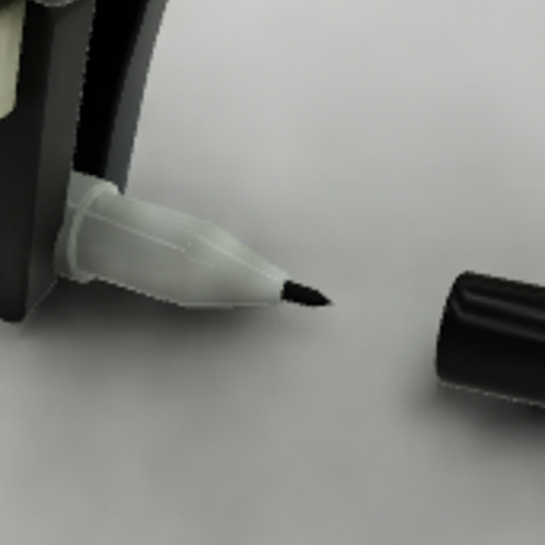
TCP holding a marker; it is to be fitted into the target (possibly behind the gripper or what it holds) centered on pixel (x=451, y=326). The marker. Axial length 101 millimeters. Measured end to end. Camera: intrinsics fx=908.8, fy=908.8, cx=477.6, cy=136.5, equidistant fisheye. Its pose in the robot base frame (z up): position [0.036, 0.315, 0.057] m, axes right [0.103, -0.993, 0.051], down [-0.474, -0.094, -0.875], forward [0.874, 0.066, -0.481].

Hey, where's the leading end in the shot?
[334, 304]
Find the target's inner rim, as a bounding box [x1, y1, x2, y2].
[436, 278, 465, 374]
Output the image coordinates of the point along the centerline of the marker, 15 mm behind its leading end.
[189, 261]
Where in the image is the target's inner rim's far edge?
[460, 328]
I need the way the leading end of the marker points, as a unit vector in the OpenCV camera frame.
[0.97, 0.23, -0.10]
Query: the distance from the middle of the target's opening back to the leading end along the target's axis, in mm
12.0
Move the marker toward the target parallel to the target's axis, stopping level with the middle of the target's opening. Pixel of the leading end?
[457, 332]
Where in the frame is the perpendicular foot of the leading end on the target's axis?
[323, 297]
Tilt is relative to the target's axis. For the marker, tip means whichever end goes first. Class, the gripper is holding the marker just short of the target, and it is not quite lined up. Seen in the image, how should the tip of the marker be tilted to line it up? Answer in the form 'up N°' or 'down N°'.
up 2.3°
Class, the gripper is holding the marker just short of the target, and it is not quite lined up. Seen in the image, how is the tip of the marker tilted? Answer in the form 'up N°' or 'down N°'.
down 2.3°
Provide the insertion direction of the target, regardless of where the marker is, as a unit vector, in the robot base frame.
[-0.16, -0.99, 0.01]
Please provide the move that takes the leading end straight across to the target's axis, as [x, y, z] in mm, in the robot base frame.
[-2.2, 0.4, 2.5]
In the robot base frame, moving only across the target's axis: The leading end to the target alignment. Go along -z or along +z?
+z
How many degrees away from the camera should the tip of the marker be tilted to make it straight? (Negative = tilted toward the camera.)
-7.2°
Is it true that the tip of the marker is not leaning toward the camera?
Yes
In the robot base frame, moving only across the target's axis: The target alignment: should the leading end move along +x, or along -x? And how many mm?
2.2 mm -x
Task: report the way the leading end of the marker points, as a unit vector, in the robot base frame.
[-0.09, -0.99, -0.11]
